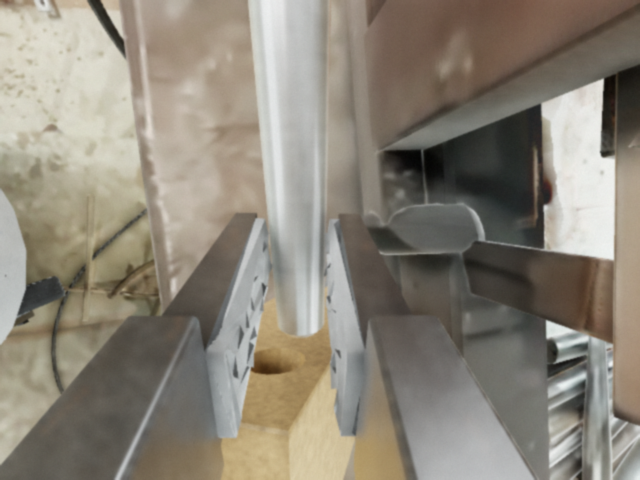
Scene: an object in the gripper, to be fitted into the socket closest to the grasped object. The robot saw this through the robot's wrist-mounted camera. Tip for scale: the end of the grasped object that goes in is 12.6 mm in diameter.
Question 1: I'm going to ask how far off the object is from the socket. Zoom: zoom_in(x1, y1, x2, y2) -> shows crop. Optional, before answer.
zoom_in(150, 80, 490, 420)
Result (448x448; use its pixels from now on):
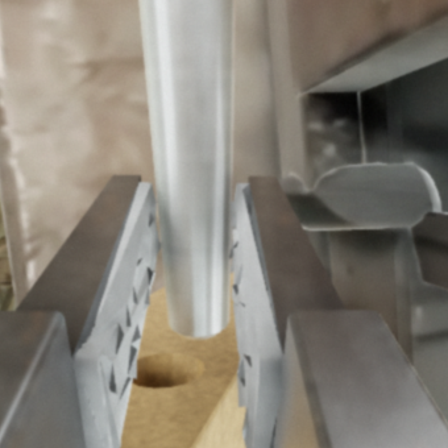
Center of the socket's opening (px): (164, 369)
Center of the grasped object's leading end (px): (199, 326)
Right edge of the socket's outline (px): (205, 366)
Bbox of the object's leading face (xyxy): [168, 310, 229, 344]
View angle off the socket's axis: 66°
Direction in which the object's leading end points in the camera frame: [0.01, 0.95, 0.32]
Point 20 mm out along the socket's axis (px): (161, 265)
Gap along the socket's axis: 0.009 m
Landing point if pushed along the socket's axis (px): (200, 374)
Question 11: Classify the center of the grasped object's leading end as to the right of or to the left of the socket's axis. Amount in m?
0.007 m right
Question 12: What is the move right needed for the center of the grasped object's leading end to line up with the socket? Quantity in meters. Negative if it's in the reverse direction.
-0.007
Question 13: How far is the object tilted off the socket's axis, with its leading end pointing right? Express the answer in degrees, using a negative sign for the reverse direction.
1
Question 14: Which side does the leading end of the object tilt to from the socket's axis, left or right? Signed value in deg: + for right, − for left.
1
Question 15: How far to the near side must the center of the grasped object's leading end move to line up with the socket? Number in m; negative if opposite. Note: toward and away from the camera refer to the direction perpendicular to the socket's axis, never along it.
-0.003
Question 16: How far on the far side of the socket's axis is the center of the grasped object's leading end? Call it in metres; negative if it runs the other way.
-0.003
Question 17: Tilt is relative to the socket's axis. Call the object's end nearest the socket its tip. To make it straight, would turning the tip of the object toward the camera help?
Yes
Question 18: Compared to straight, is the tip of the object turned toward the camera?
No
